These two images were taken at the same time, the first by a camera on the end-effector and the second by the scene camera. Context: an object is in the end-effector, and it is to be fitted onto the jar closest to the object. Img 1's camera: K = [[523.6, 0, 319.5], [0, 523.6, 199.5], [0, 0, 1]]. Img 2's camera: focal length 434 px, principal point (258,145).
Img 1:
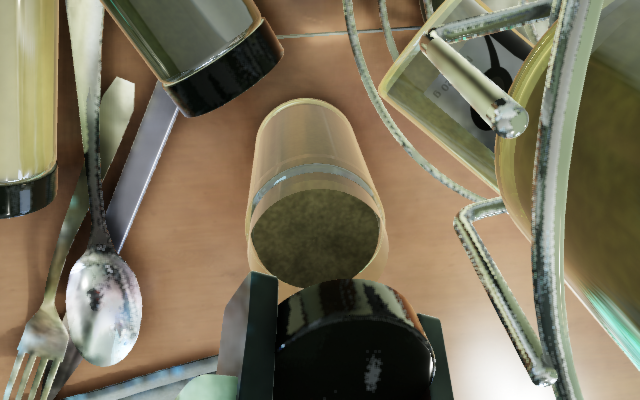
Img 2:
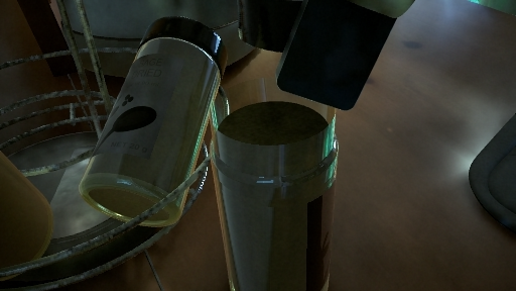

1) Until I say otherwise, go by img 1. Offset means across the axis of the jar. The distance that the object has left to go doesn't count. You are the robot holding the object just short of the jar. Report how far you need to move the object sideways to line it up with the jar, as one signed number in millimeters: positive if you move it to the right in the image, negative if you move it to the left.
-2 mm
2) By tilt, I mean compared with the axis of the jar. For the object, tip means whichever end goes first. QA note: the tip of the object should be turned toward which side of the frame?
Right
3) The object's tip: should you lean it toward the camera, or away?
away
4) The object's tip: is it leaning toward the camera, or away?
toward
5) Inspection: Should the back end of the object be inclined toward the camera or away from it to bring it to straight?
The back end should be inclined 5° toward the camera.
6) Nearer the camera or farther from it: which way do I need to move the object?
Nearer the camera.
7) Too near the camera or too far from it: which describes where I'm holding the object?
Too far from it.
